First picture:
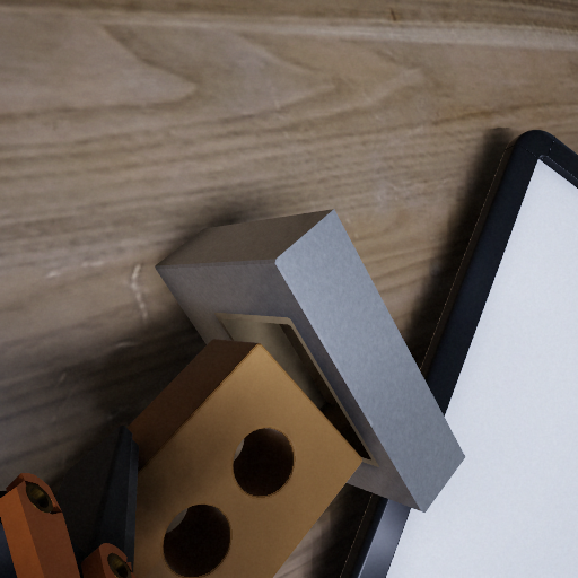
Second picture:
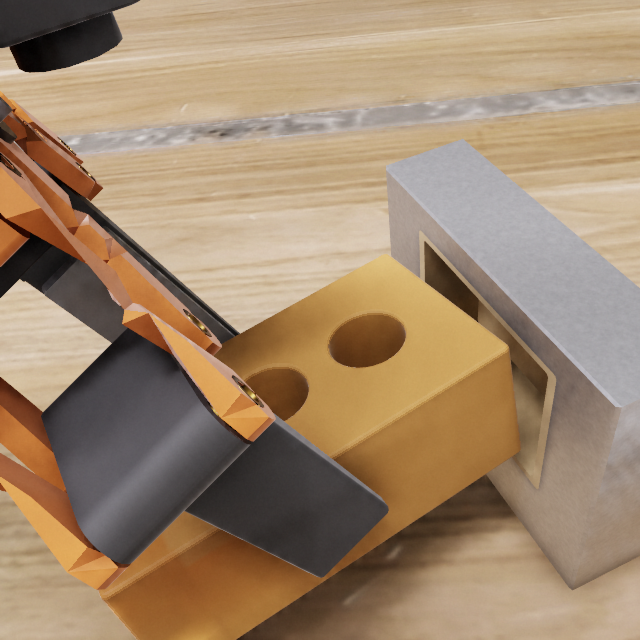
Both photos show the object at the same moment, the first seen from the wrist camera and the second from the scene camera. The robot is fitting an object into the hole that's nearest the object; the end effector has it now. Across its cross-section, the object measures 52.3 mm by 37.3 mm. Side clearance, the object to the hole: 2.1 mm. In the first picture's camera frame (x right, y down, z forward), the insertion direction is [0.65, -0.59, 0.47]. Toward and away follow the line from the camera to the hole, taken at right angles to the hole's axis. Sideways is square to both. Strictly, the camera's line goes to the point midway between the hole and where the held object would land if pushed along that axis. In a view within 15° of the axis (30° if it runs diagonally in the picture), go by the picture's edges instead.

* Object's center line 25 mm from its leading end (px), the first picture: (234,455)
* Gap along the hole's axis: 6.1 mm
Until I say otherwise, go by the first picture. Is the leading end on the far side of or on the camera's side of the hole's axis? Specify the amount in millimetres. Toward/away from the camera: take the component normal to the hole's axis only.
5.3 mm to the camera's side
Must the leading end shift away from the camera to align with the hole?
Yes
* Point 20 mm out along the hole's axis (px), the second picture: (411,384)
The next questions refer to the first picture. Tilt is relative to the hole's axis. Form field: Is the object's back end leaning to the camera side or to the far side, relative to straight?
The back end leans 7° to the far side.
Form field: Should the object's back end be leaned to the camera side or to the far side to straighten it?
The back end should be leaned 7° to the camera side.
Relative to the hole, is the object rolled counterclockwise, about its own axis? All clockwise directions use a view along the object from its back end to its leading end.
Yes
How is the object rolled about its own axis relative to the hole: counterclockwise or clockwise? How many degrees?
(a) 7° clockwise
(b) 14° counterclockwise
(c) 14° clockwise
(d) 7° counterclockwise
d
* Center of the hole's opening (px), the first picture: (293,387)
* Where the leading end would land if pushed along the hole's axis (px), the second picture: (472,338)
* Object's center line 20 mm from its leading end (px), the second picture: (390,384)
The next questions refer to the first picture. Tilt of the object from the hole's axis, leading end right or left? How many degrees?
3° left
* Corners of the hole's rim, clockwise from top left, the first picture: (219,318), (290,324), (372,460), (296,436)
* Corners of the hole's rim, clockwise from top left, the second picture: (424,239), (548,375), (532,479), (426,343)
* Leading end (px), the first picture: (286,395)
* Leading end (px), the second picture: (452,346)
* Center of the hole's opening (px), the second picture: (477,356)
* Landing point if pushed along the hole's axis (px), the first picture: (298,383)
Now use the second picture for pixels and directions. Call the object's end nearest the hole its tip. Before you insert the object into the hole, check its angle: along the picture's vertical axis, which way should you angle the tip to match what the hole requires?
Down
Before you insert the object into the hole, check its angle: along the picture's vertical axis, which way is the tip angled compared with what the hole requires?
Up
